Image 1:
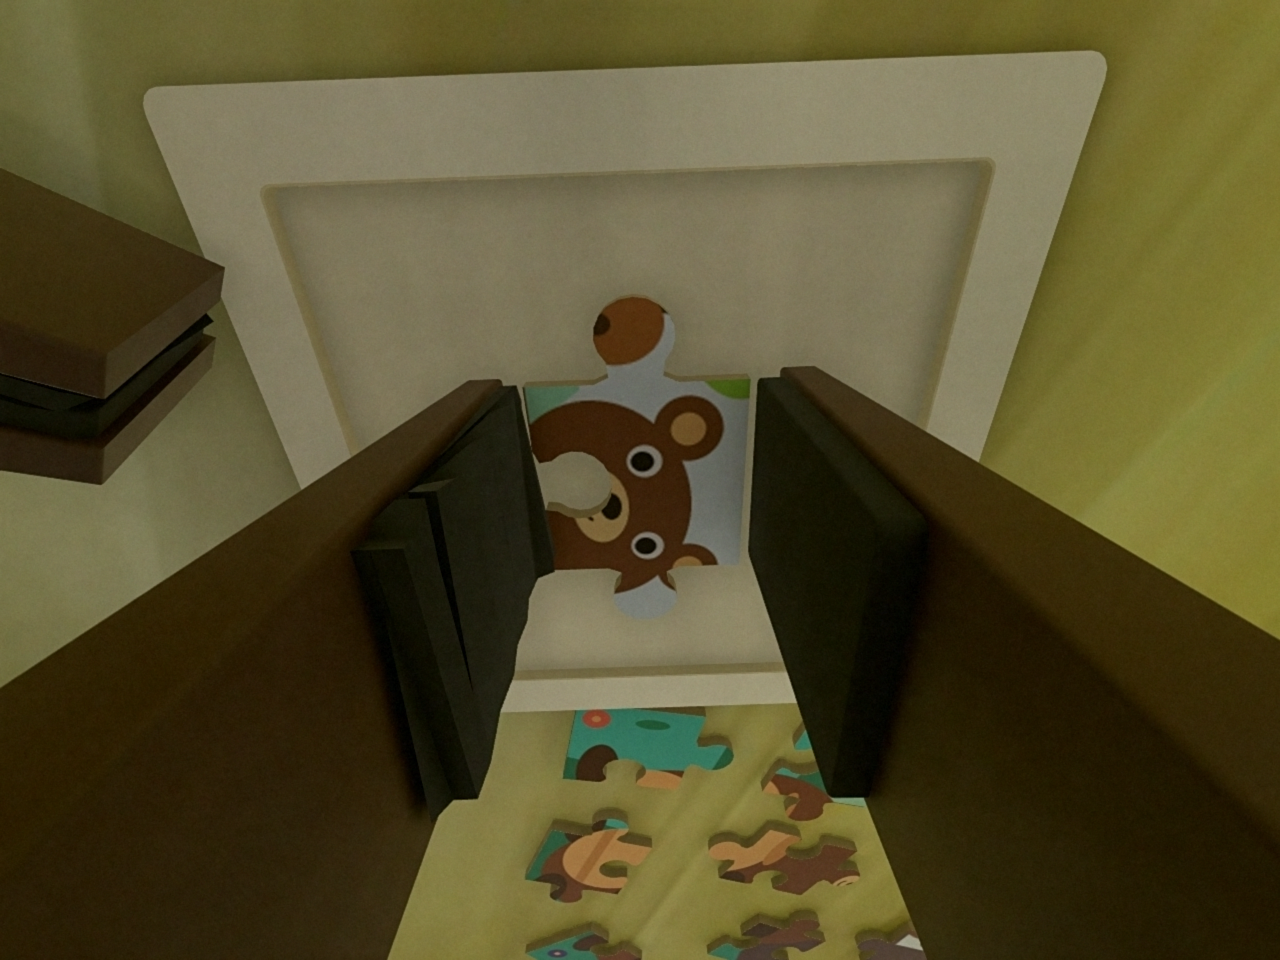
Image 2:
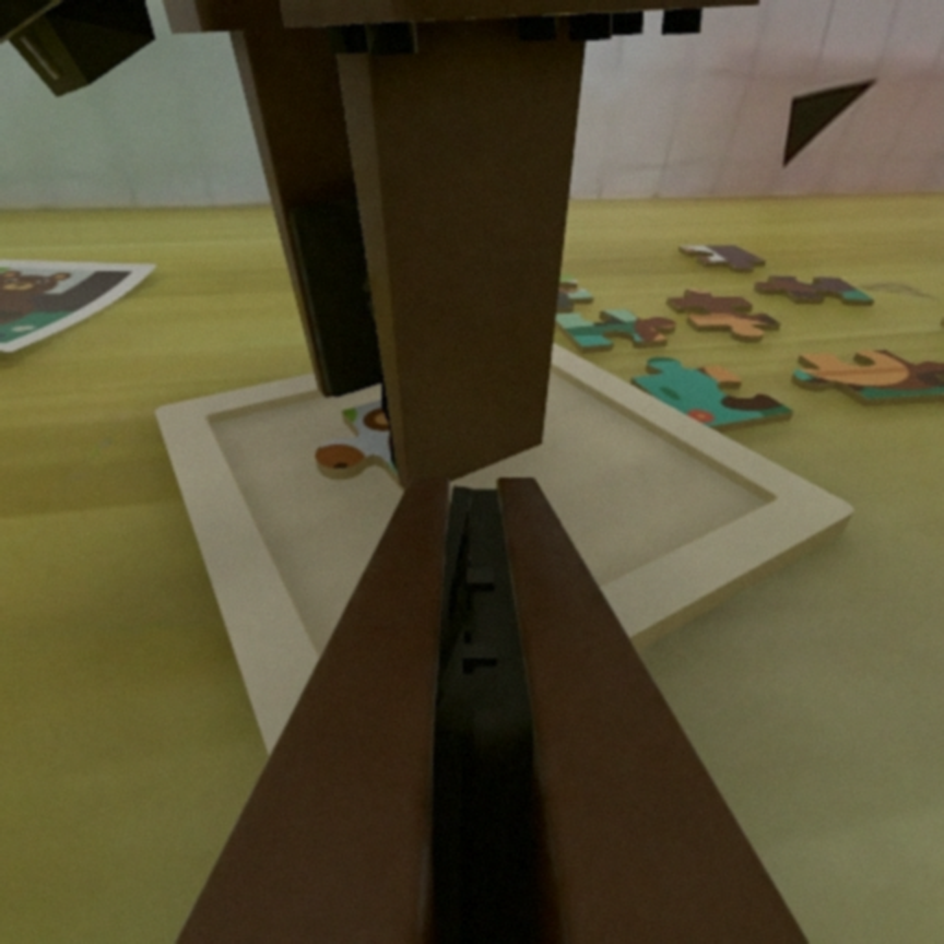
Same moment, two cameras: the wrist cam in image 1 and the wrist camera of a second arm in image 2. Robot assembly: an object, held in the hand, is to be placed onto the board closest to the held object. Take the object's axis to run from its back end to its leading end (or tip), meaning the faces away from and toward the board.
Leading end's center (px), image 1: [640, 475]
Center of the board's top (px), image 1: [638, 483]
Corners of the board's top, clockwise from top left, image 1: [267, 185], [986, 158], [858, 659], [433, 674]
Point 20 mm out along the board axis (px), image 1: [640, 558]
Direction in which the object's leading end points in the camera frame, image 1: [0.00, -0.46, 0.89]
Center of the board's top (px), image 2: [465, 461]
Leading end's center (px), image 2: [437, 432]
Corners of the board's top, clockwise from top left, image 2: [206, 424], [516, 350], [777, 507], [346, 722]
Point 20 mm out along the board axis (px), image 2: [466, 376]
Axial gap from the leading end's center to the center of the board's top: 9.0 mm
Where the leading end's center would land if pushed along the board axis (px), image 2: [438, 469]
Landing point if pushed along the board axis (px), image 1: [639, 448]
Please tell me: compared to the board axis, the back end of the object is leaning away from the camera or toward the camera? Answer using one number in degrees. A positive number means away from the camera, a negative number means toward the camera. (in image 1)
-2
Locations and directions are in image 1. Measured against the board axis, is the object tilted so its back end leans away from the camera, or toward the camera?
Toward
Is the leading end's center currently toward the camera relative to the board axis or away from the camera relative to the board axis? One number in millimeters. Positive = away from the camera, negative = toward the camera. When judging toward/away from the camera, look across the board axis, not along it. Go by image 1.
-6.4
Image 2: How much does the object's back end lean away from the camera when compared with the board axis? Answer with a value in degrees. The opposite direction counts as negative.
-2
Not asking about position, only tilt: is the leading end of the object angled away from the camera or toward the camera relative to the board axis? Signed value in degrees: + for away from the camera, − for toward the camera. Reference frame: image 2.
+2
